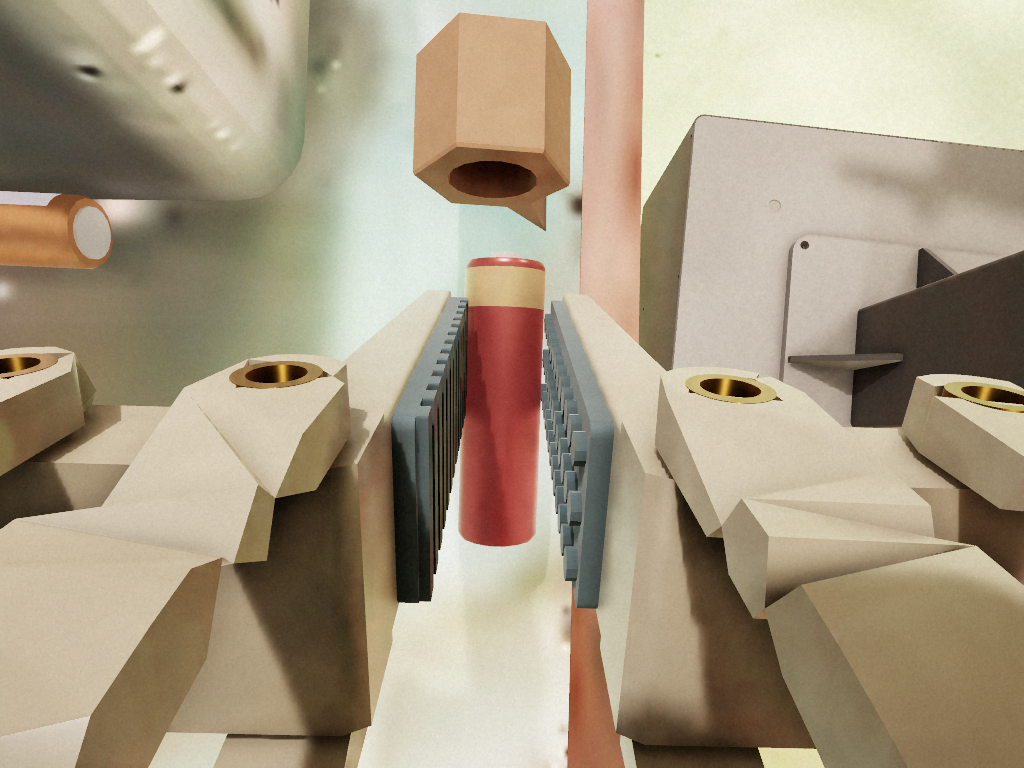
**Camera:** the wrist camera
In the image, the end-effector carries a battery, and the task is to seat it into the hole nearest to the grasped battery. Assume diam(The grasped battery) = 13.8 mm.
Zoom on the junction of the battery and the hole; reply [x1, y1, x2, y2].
[260, 50, 760, 550]
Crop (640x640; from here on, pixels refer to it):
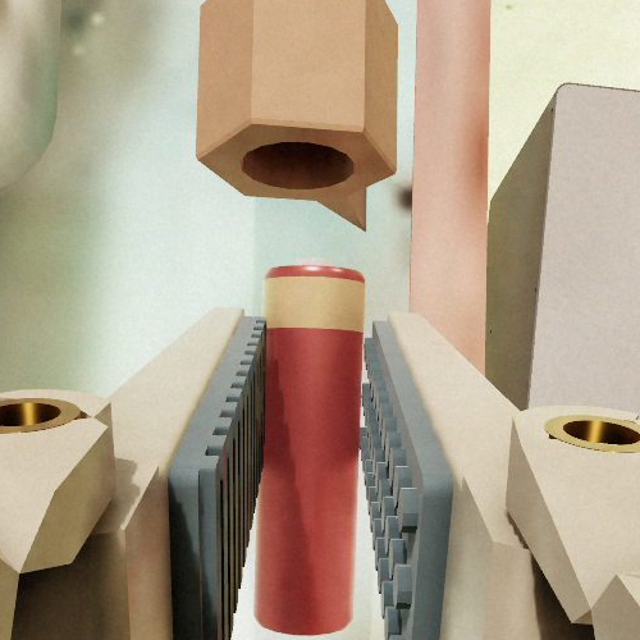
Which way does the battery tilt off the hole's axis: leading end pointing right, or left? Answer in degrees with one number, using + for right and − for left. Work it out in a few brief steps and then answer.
Leading end at [314, 260]
50 mm back along its center line: [303, 623]
If it were straight, that would be at [308, 636]
The difference has a component of 4.9 px left
At about 7.43 px/mm, that's 4.9 / 7.43 = 0.7 mm
Its tail end leans asin(0.7 / 50) = 1° that way, so its leading end points right
Answer: 1
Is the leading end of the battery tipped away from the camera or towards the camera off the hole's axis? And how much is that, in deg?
Towards, 8 degrees
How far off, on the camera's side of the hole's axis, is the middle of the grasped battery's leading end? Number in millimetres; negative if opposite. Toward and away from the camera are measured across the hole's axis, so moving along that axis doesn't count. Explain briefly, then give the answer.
Leading end at [314, 260], hole at [297, 167]
Gap along the axis ≈ 10.7 mm
Pushed straight in, it lands at [316, 184]
Its miss has a component of 16.2 px away from the camera
Scale that way ≈ 3.03 px/mm
Offset = 16.2 / 3.03 = 5.3 mm
Answer: -5.3
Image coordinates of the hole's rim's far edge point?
[298, 189]
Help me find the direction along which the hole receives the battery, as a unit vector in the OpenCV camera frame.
[0.02, -1.00, 0.09]
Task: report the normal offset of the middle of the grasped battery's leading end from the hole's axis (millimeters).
5.9 mm
